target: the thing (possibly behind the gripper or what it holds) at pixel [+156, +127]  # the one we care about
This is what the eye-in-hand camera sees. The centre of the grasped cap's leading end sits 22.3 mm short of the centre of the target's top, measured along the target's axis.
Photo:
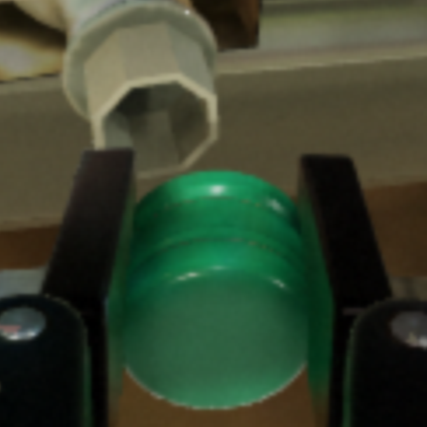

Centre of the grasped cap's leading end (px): (214, 239)
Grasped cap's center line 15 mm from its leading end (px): (214, 330)
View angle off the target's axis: 39.8 degrees
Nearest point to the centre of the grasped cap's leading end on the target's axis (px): (182, 233)
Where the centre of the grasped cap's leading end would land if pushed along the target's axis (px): (184, 134)
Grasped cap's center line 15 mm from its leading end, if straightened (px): (239, 327)

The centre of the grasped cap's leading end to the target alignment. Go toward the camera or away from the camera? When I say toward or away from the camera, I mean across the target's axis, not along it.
Toward

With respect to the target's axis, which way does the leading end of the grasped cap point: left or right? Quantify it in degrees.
Right, 12.0 degrees

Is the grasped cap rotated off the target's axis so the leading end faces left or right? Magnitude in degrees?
Right, 12.0 degrees
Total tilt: 12.2 degrees
